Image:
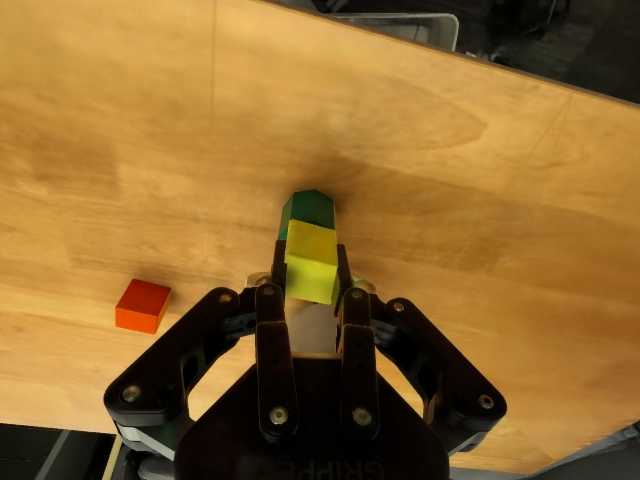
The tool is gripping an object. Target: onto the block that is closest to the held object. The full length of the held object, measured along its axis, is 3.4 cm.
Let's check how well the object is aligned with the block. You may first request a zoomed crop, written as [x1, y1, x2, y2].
[210, 110, 380, 280]
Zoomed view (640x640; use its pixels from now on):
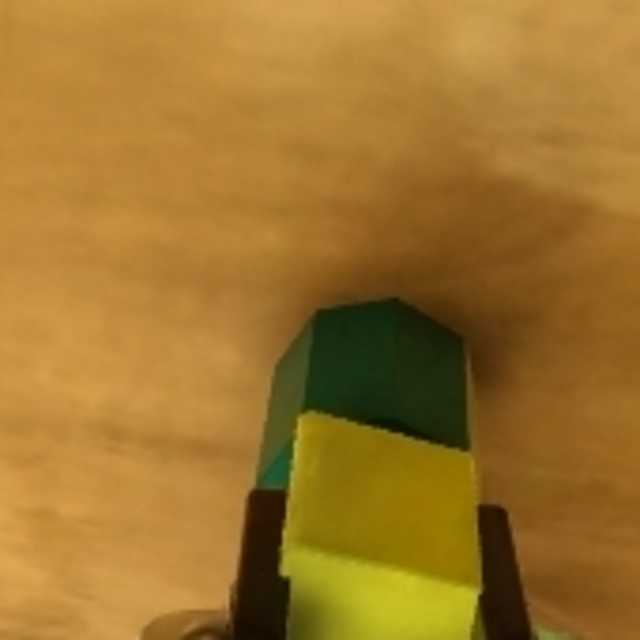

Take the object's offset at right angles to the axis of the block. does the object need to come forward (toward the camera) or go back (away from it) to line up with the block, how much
back, 9 mm

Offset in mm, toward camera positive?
9 mm

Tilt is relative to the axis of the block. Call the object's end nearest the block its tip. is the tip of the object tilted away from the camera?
yes

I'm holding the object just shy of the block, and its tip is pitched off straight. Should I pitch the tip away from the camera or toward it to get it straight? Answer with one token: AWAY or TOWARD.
TOWARD
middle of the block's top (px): (369, 508)
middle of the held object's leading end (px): (379, 502)
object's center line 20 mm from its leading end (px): (378, 581)
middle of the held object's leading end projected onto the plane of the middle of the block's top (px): (381, 468)
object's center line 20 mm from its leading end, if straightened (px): (375, 588)
